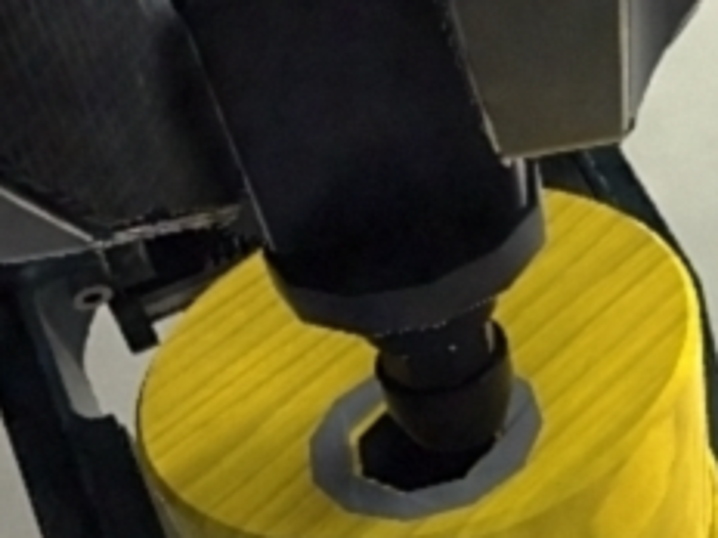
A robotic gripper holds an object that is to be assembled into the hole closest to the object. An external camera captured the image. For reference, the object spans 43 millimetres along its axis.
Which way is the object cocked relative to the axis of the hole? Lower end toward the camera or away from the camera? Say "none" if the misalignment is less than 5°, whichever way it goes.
none

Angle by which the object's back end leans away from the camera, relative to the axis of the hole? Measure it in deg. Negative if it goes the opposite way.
-1

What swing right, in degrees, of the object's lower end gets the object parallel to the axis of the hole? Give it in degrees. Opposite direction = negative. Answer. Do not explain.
-1
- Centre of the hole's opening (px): (423, 432)

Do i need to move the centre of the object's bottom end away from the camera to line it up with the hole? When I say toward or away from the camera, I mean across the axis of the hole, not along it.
Yes

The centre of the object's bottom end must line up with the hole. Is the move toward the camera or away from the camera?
Away
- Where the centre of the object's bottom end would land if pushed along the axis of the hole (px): (461, 426)
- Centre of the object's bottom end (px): (458, 416)
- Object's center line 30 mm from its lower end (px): (374, 125)
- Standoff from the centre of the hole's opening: 1.3 mm
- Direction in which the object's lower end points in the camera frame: [0.24, 0.70, 0.67]
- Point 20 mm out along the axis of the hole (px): (369, 255)
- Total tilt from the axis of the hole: 1°
